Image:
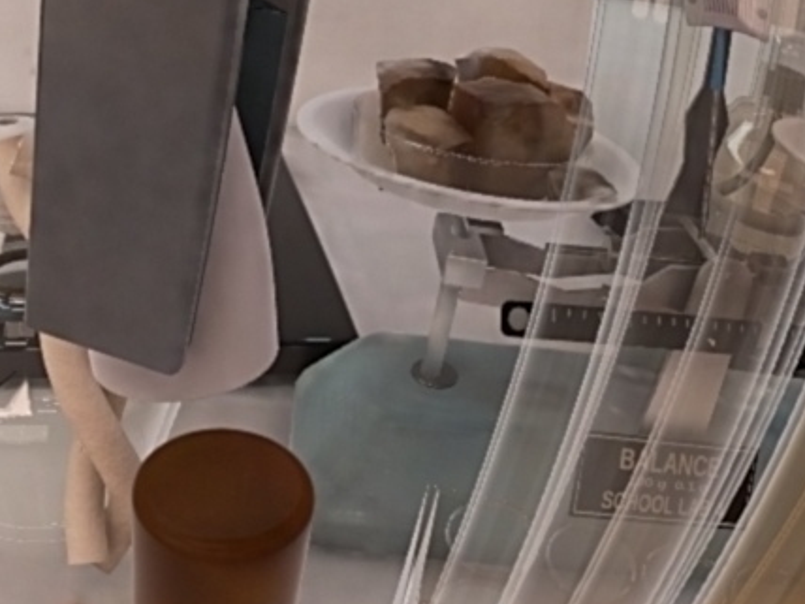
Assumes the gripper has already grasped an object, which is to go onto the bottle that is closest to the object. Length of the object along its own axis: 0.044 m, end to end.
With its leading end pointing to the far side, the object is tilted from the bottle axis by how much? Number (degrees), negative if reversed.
-7

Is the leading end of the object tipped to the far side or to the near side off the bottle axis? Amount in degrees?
near side, 7 deg

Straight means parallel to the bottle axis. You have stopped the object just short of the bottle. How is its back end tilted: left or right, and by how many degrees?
Left, 8°

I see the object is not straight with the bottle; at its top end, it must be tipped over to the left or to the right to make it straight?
It must be tipped to the right.

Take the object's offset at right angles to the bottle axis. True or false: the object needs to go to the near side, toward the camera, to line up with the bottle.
True

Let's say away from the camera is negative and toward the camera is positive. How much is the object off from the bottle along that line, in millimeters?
-4.0 mm
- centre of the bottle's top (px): (224,479)
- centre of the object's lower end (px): (184,355)
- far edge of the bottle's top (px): (226,423)
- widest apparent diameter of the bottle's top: 176 px
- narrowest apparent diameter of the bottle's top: 119 px
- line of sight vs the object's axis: 63 deg
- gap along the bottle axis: 22.1 mm
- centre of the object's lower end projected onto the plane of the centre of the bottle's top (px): (182,461)
